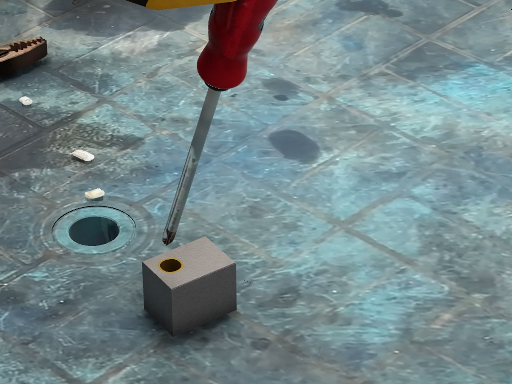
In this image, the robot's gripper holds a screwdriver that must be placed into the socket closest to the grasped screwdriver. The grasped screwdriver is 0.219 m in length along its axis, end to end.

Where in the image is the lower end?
(166, 244)
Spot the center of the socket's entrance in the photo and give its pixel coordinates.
(170, 265)
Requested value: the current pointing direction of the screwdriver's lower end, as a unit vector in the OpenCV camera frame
[-0.22, 0.62, 0.75]
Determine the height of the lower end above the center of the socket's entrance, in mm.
15
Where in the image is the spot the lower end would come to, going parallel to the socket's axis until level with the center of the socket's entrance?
(167, 268)
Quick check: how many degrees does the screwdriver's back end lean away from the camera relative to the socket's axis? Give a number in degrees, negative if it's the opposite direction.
-16.2
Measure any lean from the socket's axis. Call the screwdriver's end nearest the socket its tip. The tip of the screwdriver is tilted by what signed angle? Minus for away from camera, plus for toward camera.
-16.2°
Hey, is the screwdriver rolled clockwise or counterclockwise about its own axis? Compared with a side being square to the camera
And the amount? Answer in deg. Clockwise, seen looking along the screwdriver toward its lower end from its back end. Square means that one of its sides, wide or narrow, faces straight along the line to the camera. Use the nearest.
Hard to tell from this view: probably between 41.0 degrees clockwise and 7.0 degrees clockwise. A closer look or another angle would help.
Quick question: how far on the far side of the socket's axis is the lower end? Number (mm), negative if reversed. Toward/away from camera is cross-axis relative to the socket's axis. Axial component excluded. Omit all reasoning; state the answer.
-3
